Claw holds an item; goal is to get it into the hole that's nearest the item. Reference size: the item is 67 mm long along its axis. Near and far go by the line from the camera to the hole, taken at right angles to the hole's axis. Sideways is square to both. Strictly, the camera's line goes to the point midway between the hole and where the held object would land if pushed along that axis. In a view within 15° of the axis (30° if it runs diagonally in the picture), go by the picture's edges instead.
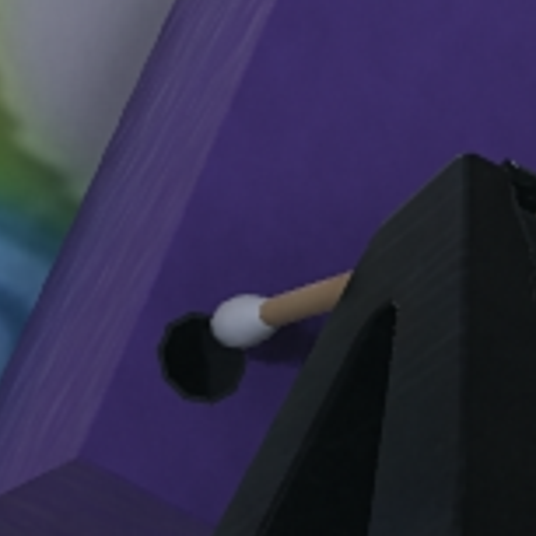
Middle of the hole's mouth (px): (202, 357)
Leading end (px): (225, 327)
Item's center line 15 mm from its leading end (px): (300, 304)
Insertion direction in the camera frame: [-0.29, 0.33, 0.90]
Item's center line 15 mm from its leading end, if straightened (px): (294, 288)
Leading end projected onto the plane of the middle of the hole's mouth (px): (215, 333)
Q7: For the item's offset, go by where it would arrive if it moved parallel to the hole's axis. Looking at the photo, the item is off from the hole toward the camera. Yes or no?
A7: No
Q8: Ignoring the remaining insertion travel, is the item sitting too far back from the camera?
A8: Yes.
